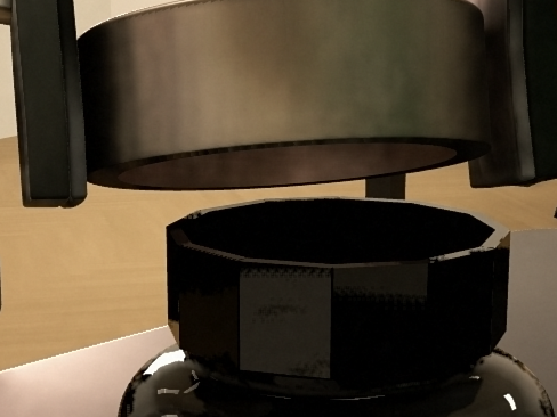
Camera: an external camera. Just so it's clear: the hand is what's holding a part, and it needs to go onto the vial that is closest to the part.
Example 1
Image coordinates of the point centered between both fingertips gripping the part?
(291, 225)
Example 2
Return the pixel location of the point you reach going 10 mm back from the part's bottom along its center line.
(281, 93)
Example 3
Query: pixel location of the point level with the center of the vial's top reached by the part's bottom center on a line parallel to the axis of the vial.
(286, 239)
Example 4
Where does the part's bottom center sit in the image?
(286, 167)
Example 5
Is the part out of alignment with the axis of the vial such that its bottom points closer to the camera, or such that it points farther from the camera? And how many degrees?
16 degrees closer
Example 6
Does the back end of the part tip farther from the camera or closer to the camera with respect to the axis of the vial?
farther
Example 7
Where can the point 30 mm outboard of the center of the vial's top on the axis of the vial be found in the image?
(339, 10)
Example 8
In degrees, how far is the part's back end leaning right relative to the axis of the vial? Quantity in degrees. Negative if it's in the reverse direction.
-4
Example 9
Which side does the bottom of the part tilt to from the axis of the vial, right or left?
right
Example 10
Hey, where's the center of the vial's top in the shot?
(336, 227)
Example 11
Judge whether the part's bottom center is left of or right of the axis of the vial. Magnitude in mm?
6.9 mm left
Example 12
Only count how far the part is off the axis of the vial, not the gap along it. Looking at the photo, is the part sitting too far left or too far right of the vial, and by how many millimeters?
Too far left, 6.9 mm
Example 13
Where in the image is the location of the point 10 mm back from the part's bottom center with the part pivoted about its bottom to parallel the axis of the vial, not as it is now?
(286, 92)
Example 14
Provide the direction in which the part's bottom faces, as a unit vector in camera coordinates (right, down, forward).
[0.07, 1.00, -0.01]
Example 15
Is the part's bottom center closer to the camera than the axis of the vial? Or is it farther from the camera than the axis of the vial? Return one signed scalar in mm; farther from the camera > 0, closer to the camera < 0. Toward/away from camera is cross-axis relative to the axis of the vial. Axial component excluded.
-8.1
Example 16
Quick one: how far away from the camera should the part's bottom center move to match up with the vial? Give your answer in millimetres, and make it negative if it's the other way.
8.1
